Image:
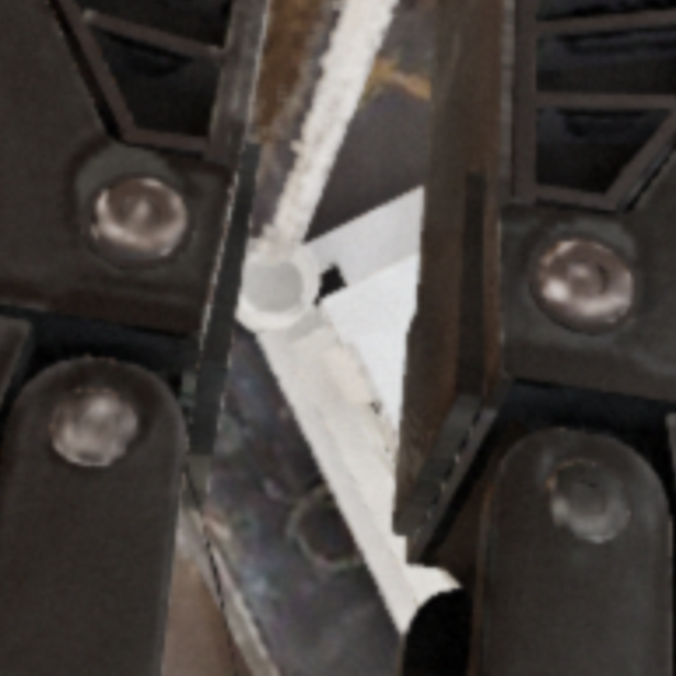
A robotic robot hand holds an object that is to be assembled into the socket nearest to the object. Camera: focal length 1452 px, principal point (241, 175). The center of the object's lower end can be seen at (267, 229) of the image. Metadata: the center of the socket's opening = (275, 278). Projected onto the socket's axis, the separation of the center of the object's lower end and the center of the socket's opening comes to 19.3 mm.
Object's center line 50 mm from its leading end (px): (277, 187)
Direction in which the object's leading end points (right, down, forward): [-0.02, 0.19, 0.98]
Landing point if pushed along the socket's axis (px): (265, 239)
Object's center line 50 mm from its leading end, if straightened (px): (276, 197)
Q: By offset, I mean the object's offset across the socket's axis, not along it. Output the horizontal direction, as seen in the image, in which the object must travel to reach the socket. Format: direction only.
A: right
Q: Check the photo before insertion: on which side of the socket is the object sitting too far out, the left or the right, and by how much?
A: The left, 2.4 mm
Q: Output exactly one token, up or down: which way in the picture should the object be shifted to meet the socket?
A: down
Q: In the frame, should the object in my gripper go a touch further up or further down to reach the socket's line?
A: down
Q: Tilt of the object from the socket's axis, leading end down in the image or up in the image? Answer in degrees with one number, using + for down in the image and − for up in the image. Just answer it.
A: 2.1
